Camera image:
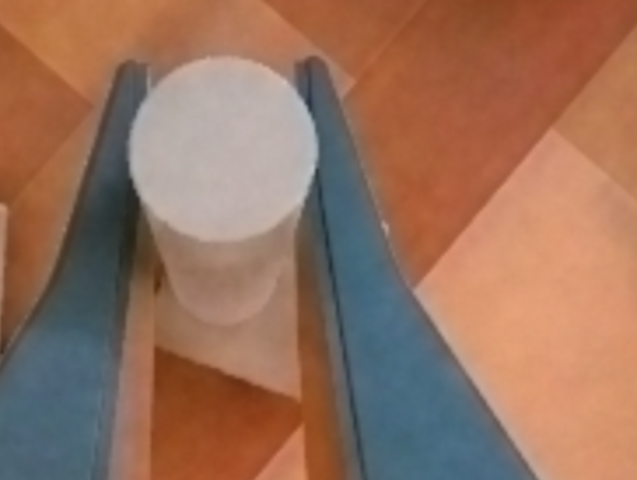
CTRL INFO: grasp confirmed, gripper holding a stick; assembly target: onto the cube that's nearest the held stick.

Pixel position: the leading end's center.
x=224, y=269
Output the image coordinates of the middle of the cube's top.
x=264, y=284
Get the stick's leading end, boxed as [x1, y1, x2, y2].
[170, 216, 277, 324]
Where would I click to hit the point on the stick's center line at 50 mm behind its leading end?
x=219, y=226
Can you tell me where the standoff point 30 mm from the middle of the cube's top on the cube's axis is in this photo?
x=254, y=300
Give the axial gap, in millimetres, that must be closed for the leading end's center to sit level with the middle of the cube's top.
Hard to tell from nearly end-on: roughly 0 to 15 mm. A side view would help.
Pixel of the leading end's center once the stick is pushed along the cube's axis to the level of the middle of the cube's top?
x=227, y=266
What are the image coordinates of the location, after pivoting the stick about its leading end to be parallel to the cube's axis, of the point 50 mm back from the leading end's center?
x=194, y=297
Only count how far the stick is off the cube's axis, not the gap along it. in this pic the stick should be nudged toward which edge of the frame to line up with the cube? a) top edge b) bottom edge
b
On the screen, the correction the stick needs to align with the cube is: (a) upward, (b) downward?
(b) downward
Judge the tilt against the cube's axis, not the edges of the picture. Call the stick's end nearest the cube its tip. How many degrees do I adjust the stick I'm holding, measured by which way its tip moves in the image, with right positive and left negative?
3°
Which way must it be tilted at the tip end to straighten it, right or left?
right
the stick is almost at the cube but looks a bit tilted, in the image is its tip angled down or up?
its tip is angled down.
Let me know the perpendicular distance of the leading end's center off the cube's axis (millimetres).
6.0 mm
